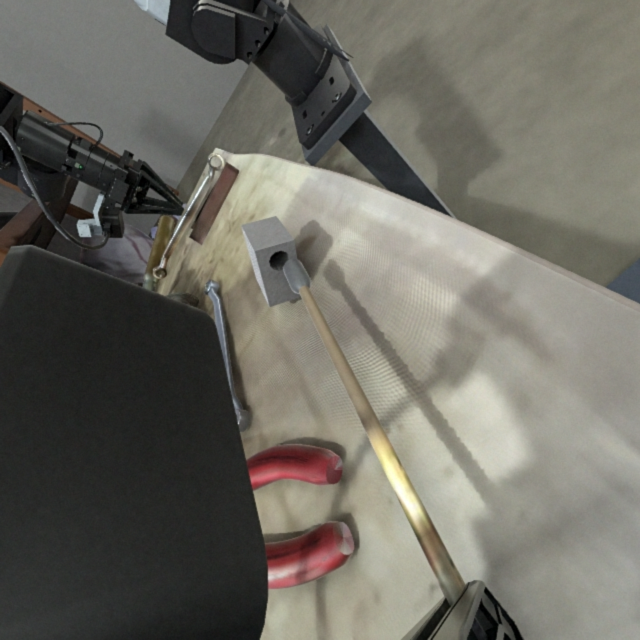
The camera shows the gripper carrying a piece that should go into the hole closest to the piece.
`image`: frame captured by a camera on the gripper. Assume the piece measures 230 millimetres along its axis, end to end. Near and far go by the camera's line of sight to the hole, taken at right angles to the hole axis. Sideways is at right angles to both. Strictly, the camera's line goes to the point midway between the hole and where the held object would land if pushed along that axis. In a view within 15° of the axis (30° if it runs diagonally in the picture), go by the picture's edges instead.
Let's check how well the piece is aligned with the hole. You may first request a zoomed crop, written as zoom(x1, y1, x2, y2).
zoom(240, 230, 340, 330)
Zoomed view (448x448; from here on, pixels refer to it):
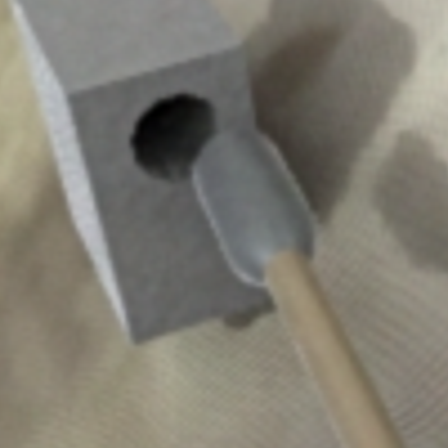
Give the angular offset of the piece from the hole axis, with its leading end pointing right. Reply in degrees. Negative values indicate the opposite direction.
4
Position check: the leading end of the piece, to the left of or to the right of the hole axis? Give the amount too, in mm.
Right, 5.1 mm
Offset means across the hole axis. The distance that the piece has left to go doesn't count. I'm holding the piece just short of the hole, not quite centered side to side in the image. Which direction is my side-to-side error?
Rightward.
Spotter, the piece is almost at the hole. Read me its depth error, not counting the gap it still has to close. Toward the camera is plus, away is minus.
-3.5 mm
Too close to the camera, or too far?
Too far.
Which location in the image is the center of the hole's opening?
(178, 138)
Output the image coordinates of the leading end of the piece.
(235, 168)
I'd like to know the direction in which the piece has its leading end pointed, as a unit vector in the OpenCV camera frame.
[-0.32, -0.63, 0.70]
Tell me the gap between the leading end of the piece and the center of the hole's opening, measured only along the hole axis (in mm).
10.2 mm
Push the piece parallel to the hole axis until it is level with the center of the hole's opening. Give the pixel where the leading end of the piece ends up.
(215, 137)
